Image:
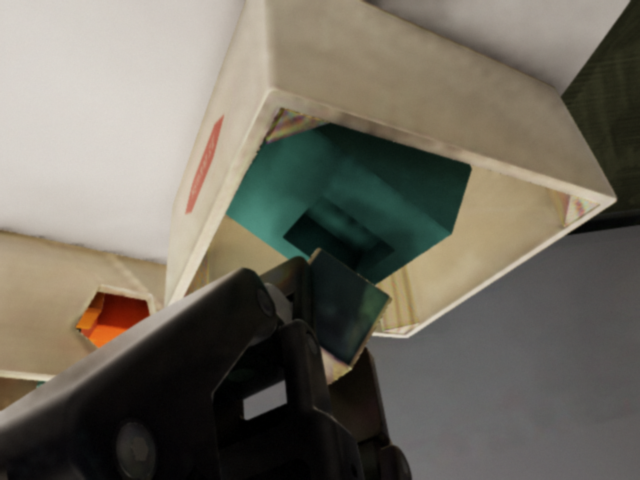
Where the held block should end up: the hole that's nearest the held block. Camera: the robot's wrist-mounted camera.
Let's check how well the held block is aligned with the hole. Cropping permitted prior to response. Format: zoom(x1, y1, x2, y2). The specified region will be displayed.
zoom(210, 120, 490, 400)
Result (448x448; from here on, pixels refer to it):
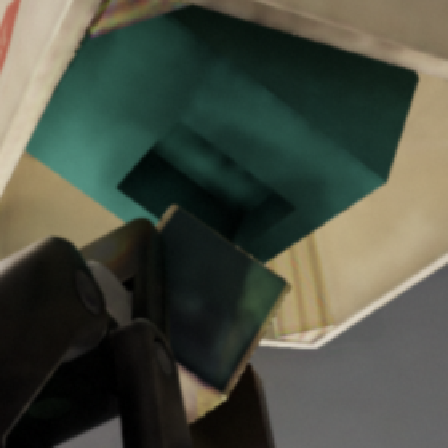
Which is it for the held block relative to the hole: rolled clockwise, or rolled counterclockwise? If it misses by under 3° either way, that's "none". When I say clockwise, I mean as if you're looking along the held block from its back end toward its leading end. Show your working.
Across its leading end, its midline runs from (158, 230) to (269, 307)
Matched to the hole, that would run from (162, 225) to (263, 310)
So it's rolled about 11° counterclockwise
So: counterclockwise
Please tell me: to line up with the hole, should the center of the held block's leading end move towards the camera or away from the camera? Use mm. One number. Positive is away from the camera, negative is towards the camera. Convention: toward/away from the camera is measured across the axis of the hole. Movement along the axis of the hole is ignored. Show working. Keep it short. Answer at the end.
Leading end at (213, 268), hole at (201, 197)
Gap along the axis ≈ 14.7 mm
Pushed straight in, it lands at (236, 220)
Its miss has a component of 4.8 px away from the camera
Scale that way ≈ 2.78 px/mm
Offset = 4.8 / 2.78 = 1.7 mm
So: -1.7
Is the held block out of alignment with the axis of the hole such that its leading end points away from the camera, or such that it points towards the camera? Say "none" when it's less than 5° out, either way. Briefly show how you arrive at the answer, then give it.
Leading end at (213, 268)
10 mm back along its center line: (189, 304)
If it were straight, that would be at (196, 304)
The difference has a component of 3.6 px away from the camera
At about 2.55 px/mm, that's 3.6 / 2.55 = 1.4 mm
Its back end leans asin(1.4 / 10) = 8° that way, so its leading end points towards the camera
So: towards
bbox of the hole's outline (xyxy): [115, 118, 297, 264]
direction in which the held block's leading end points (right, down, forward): [0.52, -0.69, 0.50]
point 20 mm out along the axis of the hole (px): (166, 262)
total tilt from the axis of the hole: 11°
